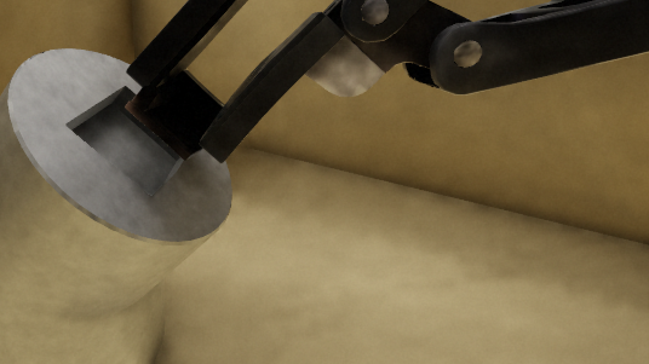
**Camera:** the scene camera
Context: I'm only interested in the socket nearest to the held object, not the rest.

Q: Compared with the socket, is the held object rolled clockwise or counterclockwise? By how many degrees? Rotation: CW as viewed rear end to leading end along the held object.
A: Clockwise, 5°
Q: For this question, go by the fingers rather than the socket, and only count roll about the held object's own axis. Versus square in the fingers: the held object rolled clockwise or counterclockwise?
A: Clockwise
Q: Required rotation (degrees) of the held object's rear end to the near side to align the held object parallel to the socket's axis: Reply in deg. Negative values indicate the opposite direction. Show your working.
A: If it were straight, the held object would be seen about 58° from end-on
It's seen about 71° from end-on
Its rear end leans 71 - 58 = 13° to the far side, so its leading end points to the near side
So: 13
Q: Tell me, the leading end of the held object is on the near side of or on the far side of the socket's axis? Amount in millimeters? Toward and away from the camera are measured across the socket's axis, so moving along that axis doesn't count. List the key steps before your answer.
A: Leading end at [170, 127], socket at [138, 137]
Gap along the axis ≈ 4.5 mm
Pushed straight in, it lands at [159, 139]
Its miss has a component of 12.1 px to the far side
Scale that way ≈ 2.48 px/mm
Offset = 12.1 / 2.48 = 4.9 mm
So: Far side, 4.9 mm
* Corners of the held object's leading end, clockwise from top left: [123, 107], [157, 96], [209, 143], [186, 164]
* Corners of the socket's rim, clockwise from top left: [64, 124], [125, 85], [195, 147], [153, 200]
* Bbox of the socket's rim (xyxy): [64, 85, 195, 200]
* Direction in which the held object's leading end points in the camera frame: [-0.67, 0.70, 0.24]
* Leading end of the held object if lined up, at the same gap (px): [149, 124]
